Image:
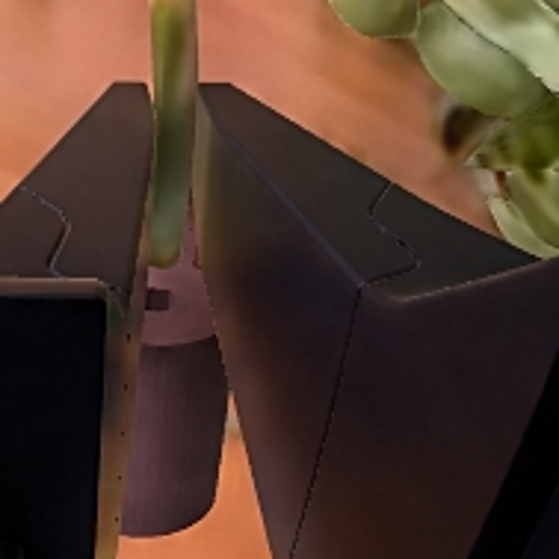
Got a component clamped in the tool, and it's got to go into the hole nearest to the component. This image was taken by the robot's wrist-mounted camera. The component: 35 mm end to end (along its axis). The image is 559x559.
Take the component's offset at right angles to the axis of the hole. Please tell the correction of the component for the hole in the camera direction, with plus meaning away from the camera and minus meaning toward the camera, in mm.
+4.5 mm

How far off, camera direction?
4.5 mm too close to the camera.

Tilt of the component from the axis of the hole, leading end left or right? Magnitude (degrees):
right, 1°

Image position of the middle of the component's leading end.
[160, 259]

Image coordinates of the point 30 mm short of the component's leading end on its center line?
[171, 21]

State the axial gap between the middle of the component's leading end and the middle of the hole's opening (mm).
8.4 mm

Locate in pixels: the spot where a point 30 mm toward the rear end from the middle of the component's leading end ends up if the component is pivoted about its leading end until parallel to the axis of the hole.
[174, 20]

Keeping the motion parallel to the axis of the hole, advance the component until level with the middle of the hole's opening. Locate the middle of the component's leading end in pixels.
[156, 317]
